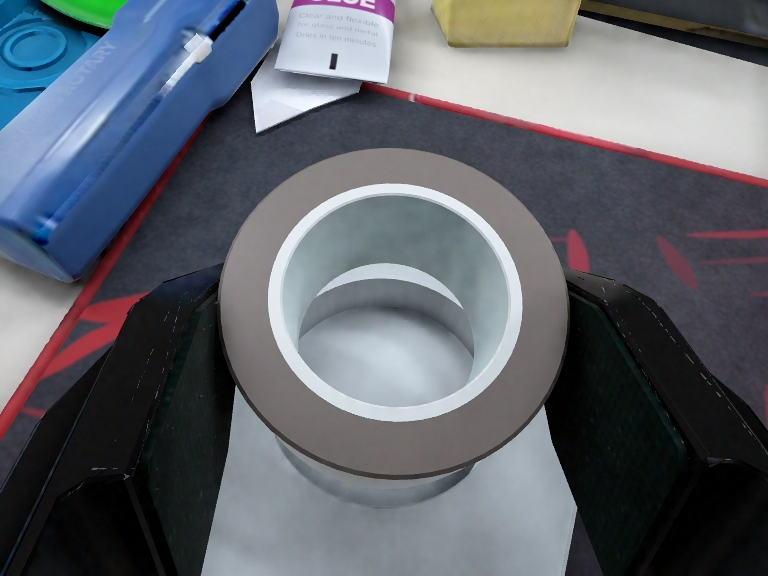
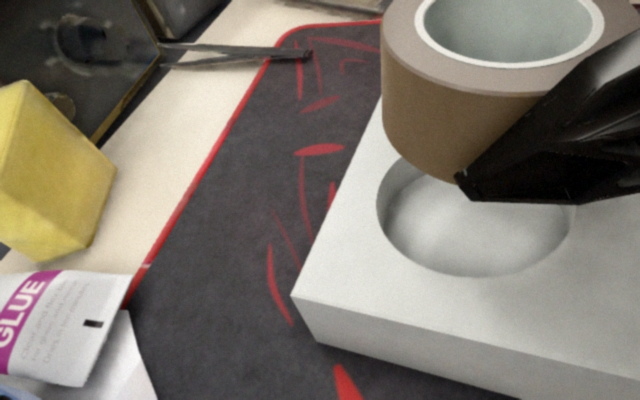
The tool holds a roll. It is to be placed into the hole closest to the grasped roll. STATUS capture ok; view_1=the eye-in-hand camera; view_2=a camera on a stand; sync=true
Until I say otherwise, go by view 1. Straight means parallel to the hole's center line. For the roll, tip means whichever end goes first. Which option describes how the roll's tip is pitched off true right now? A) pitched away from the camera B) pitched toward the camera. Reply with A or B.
A
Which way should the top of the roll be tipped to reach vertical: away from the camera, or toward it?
away
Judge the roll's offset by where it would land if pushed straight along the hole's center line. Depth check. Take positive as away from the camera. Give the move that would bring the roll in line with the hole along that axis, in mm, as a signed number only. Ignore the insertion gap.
+4
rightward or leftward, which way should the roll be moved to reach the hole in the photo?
rightward
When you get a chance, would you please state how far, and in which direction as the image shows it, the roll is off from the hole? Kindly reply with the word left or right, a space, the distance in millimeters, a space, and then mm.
left 1 mm
